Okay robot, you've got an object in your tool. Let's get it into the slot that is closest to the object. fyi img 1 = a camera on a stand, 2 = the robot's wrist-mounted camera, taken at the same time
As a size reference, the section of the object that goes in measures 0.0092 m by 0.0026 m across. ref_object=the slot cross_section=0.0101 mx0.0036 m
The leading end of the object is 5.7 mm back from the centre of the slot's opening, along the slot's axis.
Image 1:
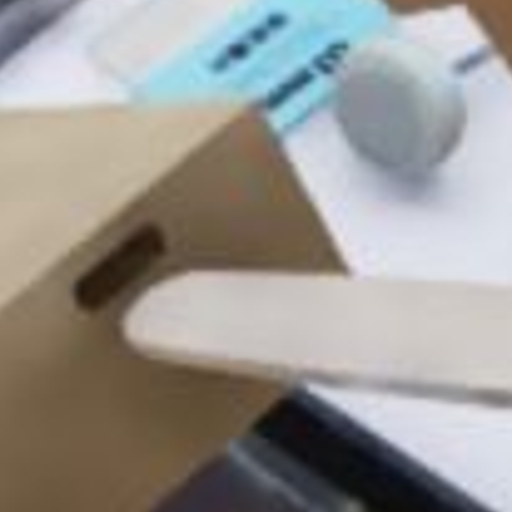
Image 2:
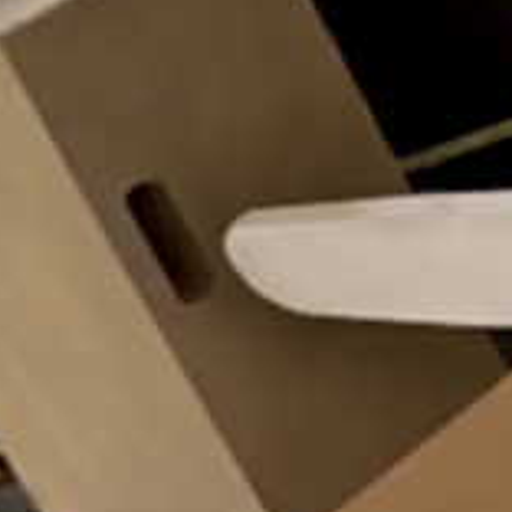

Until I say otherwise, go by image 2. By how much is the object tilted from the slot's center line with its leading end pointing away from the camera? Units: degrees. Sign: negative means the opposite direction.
3
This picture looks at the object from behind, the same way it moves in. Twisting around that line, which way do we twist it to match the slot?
Clockwise.
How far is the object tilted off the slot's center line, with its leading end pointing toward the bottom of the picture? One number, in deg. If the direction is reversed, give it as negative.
-1
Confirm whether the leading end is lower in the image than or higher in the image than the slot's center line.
lower
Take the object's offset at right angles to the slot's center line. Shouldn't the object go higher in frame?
Yes
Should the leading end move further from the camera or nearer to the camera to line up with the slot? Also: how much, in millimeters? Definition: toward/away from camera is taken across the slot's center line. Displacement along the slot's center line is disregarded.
nearer, 3.1 mm
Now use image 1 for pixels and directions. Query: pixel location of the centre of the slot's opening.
(120, 268)
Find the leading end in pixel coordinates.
(141, 312)
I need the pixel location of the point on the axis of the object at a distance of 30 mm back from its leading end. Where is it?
(387, 333)
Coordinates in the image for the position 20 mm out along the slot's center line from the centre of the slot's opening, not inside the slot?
(265, 286)
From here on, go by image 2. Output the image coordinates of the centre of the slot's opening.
(170, 241)
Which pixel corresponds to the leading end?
(246, 261)
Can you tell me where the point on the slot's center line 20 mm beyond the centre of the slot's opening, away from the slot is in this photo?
(313, 231)
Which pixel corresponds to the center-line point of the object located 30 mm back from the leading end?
(484, 256)
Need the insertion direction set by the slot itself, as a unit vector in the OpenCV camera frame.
[-0.52, 0.20, 0.83]
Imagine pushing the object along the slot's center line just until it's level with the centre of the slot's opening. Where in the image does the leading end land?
(209, 263)
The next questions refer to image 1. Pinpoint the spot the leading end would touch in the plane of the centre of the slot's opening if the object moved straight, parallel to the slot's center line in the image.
(104, 306)
